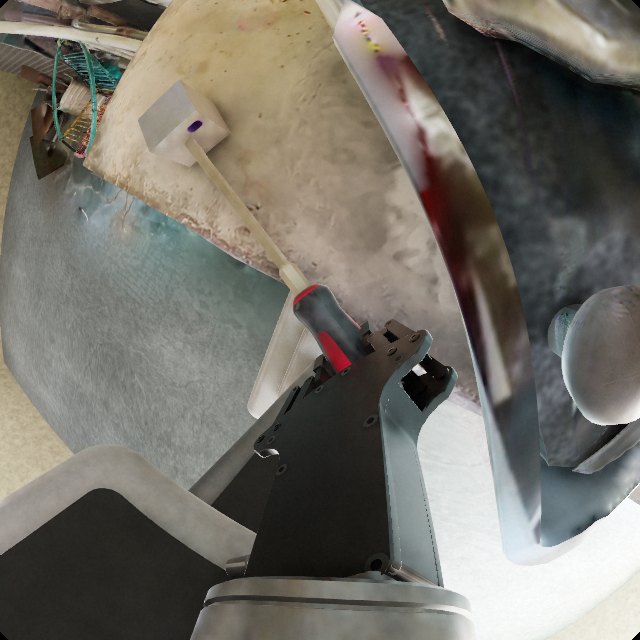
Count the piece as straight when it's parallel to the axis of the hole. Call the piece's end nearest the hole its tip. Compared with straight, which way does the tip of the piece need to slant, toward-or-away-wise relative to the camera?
Toward the camera
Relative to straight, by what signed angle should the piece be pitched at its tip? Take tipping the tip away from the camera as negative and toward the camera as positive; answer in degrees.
+2°
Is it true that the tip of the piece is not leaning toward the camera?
Yes
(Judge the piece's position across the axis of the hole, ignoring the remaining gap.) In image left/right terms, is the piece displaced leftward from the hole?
Yes
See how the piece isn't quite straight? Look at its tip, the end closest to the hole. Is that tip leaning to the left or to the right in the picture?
Left
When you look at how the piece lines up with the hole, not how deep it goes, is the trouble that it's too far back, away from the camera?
Yes
